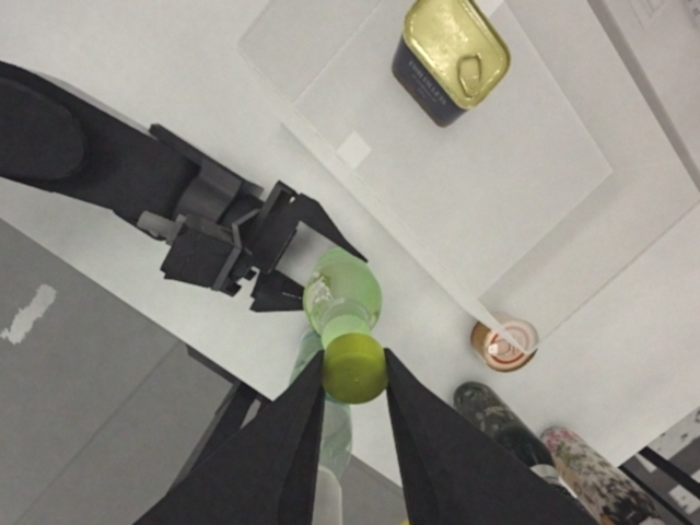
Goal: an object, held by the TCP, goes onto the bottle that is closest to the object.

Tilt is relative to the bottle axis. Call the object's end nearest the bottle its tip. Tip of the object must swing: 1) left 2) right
1
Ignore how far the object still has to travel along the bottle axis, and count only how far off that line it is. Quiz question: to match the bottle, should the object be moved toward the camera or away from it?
Toward it
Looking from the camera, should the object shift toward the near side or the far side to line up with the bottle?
Near side
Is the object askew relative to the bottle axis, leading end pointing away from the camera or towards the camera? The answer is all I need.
Towards
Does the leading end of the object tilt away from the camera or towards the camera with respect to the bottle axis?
Towards
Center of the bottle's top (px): x=346, y=338
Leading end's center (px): x=354, y=357
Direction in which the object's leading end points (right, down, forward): [0.01, -0.33, 0.95]
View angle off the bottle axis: 31 degrees
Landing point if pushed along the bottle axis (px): x=353, y=351
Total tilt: 10 degrees
